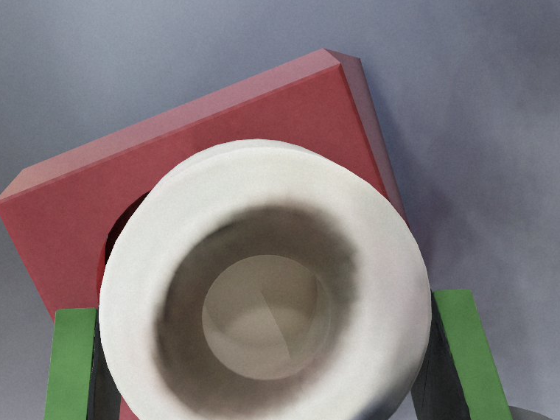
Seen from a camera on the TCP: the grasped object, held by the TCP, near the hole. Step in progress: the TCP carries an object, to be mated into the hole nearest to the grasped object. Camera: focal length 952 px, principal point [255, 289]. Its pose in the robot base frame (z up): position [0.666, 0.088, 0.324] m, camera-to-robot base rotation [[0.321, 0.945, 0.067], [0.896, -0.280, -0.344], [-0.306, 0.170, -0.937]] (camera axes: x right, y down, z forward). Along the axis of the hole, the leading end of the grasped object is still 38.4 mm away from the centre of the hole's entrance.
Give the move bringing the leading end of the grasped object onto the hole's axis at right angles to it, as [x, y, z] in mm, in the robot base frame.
[12.3, -15.0, 0.9]
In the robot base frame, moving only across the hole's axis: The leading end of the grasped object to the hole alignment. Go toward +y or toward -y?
-y
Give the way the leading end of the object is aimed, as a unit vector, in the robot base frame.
[-0.13, -0.32, -0.94]
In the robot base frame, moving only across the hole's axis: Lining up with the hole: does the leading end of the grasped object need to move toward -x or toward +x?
+x
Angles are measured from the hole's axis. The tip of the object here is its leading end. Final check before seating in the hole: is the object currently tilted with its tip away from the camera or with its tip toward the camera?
It is tilted with its tip 8° away from the camera.
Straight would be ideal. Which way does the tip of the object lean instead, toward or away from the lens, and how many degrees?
Away from the lens, 8°
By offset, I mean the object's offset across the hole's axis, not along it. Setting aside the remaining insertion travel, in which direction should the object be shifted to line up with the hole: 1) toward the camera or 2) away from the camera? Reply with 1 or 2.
2
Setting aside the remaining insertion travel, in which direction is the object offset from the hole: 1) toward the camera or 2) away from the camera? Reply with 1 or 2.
1
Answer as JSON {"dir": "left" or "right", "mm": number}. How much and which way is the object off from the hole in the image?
{"dir": "right", "mm": 10.6}
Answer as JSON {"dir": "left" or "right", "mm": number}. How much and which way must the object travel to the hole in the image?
{"dir": "left", "mm": 10.6}
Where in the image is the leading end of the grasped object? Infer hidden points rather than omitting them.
[256, 271]
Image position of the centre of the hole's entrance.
[212, 286]
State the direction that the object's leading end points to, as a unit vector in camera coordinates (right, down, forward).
[-0.04, -0.19, 0.98]
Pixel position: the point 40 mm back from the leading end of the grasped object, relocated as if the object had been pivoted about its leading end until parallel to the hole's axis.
[265, 340]
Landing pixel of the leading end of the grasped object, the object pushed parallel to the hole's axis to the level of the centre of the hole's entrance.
[249, 224]
